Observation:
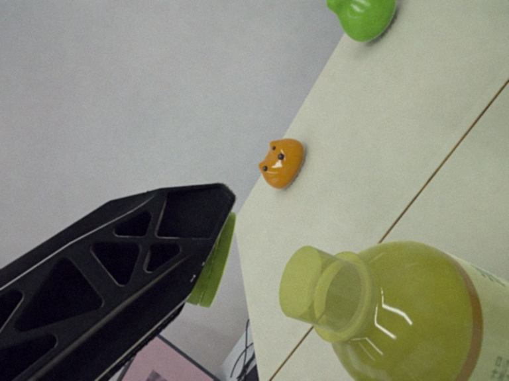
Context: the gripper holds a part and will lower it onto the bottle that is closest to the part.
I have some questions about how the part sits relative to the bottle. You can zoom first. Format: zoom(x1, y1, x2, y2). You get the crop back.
zoom(180, 190, 360, 370)
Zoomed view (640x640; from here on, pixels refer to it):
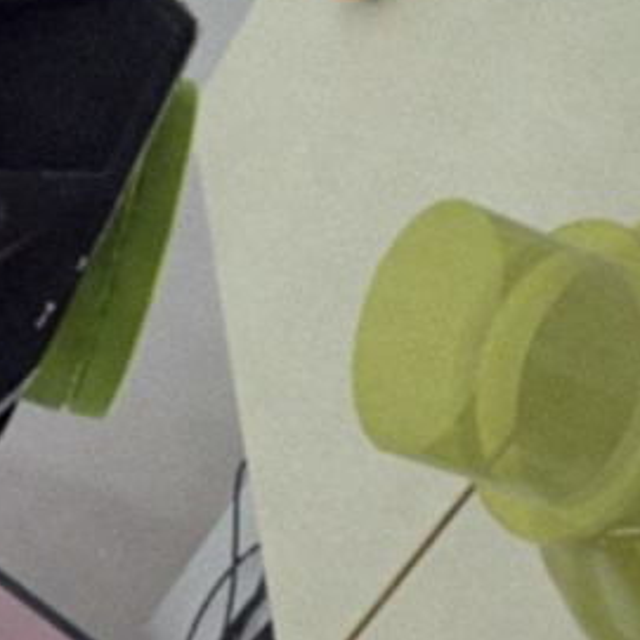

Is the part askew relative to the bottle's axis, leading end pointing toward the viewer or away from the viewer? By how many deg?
toward, 12°

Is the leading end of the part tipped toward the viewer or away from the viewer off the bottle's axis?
toward

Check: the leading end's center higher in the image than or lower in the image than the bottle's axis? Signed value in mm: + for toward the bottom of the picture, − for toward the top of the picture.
+1.7

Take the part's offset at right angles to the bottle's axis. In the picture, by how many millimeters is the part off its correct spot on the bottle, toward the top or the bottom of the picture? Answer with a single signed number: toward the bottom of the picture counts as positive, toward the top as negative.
+1.7 mm

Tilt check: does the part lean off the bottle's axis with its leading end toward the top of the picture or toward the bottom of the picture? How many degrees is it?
up, 4°

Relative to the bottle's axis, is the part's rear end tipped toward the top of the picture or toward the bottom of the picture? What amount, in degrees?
down, 4°

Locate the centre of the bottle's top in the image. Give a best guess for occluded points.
(421, 321)

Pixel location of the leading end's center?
(151, 245)

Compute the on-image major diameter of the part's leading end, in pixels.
353 px

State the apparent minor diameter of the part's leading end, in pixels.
32 px

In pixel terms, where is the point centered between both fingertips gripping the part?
(152, 64)

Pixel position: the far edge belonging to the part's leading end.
(139, 237)

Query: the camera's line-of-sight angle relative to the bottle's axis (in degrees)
60°

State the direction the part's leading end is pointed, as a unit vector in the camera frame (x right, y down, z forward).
[0.95, 0.29, 0.13]

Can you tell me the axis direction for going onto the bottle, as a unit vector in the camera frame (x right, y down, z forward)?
[0.87, 0.38, 0.31]

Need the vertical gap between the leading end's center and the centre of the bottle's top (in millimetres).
27.1 mm

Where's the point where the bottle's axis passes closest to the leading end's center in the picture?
(159, 226)

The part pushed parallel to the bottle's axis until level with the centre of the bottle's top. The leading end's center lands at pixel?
(415, 339)
